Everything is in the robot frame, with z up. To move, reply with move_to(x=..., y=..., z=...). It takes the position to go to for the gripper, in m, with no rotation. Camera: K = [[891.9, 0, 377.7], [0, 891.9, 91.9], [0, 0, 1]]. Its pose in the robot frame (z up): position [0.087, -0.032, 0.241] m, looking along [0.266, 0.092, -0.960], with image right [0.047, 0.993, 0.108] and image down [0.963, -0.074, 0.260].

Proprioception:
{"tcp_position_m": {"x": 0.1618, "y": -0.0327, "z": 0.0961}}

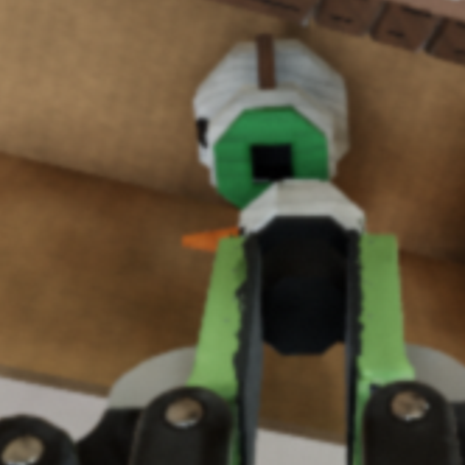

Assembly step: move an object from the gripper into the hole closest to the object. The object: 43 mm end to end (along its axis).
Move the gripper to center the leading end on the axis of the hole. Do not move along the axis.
move_to(x=0.1582, y=-0.0388, z=0.0961)
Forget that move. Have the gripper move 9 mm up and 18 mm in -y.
move_to(x=0.1618, y=-0.0507, z=0.1051)
